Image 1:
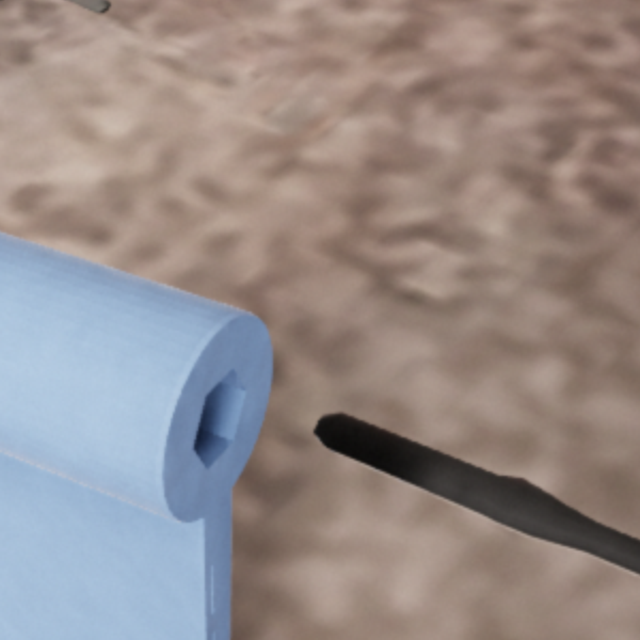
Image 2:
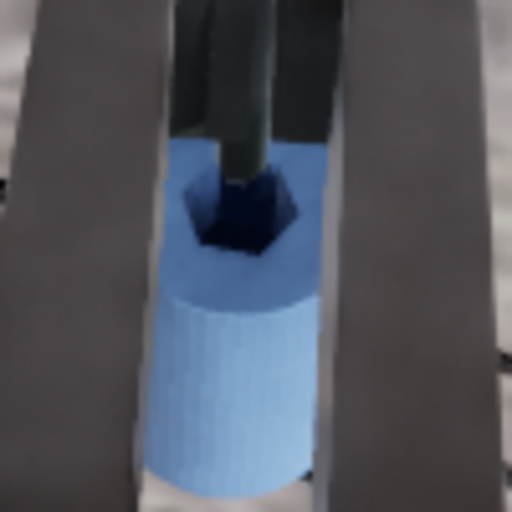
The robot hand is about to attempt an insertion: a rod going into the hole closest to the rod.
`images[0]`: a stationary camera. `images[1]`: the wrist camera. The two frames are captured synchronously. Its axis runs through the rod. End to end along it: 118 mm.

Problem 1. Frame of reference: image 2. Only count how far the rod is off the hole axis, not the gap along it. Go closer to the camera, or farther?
Farther.
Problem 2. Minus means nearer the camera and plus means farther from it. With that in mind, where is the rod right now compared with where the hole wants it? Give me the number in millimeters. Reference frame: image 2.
-3.6 mm
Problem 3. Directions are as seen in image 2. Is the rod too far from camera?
No
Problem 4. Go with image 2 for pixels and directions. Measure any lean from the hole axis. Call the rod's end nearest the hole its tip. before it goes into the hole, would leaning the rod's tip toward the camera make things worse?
yes
